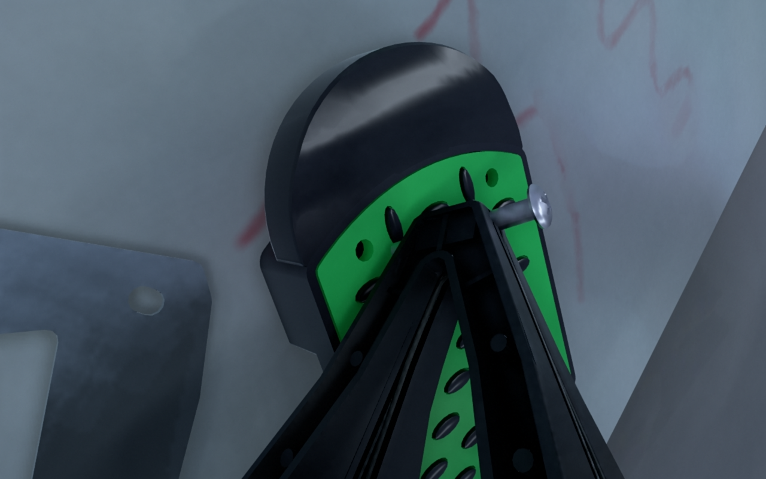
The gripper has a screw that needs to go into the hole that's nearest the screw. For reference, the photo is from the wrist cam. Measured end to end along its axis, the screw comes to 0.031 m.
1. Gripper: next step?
Tilt the screw's back end 22.2° toward the bottom of the picture and 16.9° nearer to the camera, pivoting on its leading end. Shift the screw 0.0057 m nearer to the camera. Then guide it straight in.
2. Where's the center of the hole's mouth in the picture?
(364, 250)
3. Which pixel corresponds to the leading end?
(396, 252)
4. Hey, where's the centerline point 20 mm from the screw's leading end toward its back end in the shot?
(488, 222)
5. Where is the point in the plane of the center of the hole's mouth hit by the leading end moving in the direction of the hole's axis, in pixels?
(387, 251)
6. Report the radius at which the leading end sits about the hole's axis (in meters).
0.0058 m
